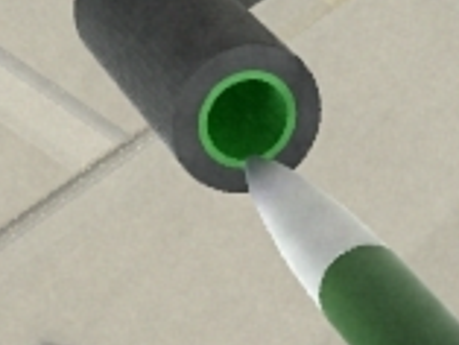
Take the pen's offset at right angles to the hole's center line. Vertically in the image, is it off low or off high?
Low

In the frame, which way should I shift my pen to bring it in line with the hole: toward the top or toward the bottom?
top

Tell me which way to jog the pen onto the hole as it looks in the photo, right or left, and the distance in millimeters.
Right, 0.6 millimeters

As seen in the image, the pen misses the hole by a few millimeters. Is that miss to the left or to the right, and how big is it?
To the left, 0.6 mm
